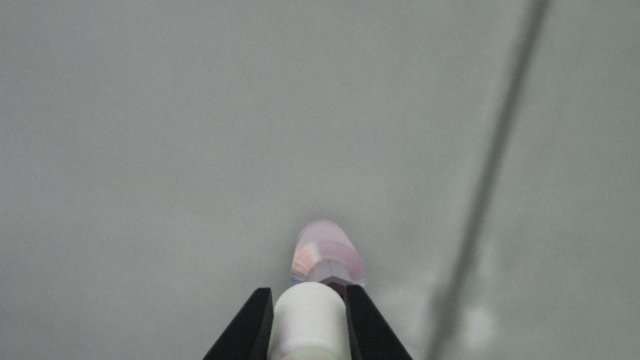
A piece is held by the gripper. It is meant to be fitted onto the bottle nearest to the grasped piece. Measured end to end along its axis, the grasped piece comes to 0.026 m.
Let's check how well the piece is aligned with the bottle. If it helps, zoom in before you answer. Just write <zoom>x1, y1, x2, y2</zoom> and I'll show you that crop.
<zoom>240, 190, 410, 360</zoom>
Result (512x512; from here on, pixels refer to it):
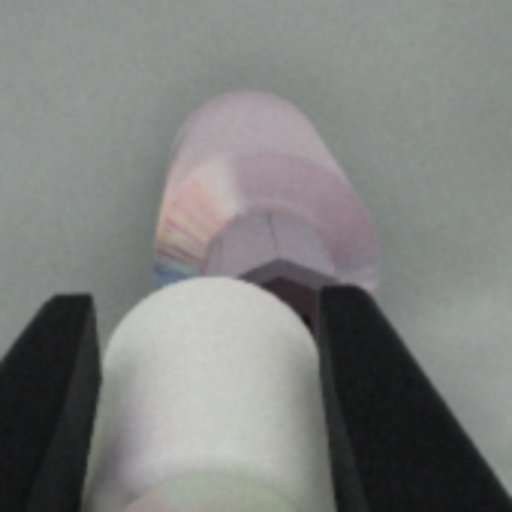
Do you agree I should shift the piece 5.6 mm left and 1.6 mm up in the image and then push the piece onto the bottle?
Not yet. That move goes the wrong way. Tilt the piece's back end 12° up in the image, pivoting on its leading end. Shift the piece 5.6 mm right and 1.6 mm up in the image. Then guide it straight on.
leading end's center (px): (211, 371)
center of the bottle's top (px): (282, 338)
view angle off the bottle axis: 14°
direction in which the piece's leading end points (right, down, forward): [-0.01, -0.22, 0.98]
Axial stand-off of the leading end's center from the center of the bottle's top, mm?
Unclear when looking along the axis: roughly 0 to 8 mm. A side view would help.
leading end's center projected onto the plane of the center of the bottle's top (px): (211, 358)
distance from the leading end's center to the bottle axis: 5.8 mm
